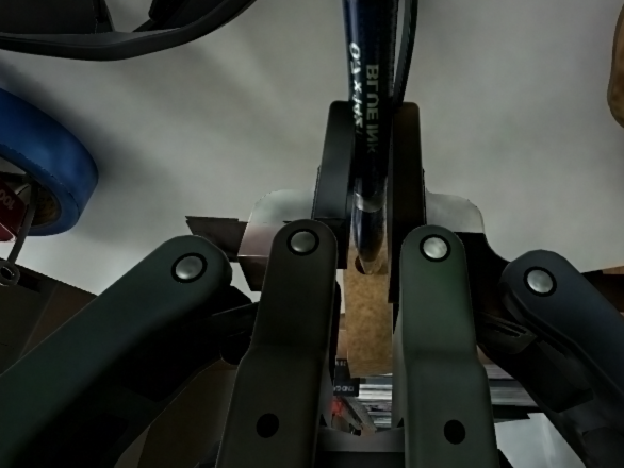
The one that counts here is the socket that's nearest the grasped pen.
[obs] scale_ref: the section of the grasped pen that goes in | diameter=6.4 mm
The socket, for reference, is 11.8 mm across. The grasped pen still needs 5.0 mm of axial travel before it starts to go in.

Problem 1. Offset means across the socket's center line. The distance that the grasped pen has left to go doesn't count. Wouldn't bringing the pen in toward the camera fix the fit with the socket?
No
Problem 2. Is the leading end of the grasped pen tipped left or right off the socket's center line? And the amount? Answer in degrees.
1° left
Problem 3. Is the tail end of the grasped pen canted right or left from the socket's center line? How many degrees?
1° right
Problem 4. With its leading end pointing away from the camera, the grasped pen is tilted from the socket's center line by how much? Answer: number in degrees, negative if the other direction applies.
0
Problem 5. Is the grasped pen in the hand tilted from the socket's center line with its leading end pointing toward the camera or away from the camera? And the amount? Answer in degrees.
0°
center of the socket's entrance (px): [368, 262]
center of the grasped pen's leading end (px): [368, 272]
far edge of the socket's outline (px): [367, 251]
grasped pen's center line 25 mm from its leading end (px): [368, 241]
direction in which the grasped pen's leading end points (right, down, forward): [-0.03, 0.56, 0.82]
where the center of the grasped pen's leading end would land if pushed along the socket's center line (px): [368, 277]
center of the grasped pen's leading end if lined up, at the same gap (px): [368, 257]
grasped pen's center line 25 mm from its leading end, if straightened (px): [367, 241]
